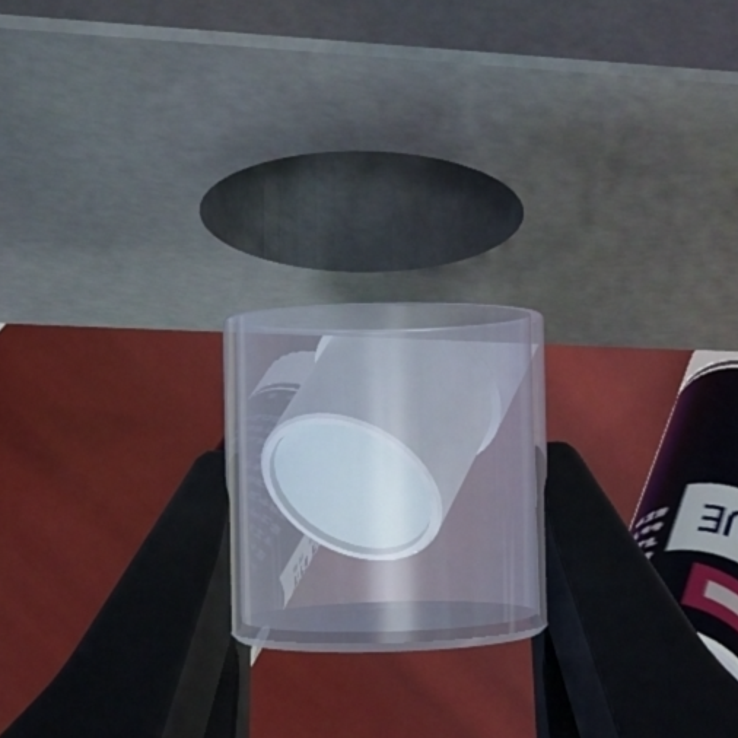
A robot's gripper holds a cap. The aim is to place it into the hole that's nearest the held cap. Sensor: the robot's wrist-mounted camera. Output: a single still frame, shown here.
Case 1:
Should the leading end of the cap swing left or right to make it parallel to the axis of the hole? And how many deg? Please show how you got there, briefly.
Leading end at [384, 317]
20 mm back along its center line: [389, 571]
If it were straight, that would be at [386, 569]
The difference has a component of 3.6 px right
At about 12.98 px/mm, that's 3.6 / 12.98 = 0.3 mm
Its back end leans asin(0.3 / 20) = 1° that way, so its leading end points left
Answer: right, 1°
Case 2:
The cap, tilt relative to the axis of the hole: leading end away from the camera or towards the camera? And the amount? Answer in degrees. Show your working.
If it were straight, the cap would be seen about 72° from end-on
It's seen about 85° from end-on
Its back end leans 85 - 72 = 13° away from the camera, so its leading end points towards the camera
Answer: towards, 13°
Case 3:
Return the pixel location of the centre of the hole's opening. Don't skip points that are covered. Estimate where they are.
[363, 217]
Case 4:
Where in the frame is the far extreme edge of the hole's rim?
[364, 272]
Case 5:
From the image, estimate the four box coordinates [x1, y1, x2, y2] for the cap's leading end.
[222, 302, 543, 330]
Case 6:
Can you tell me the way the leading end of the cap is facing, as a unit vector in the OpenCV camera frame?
[-0.02, -1.00, 0.01]
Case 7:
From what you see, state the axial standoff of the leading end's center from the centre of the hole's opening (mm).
8.4 mm
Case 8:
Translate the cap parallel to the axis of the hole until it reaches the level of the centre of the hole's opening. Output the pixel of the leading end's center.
[383, 217]
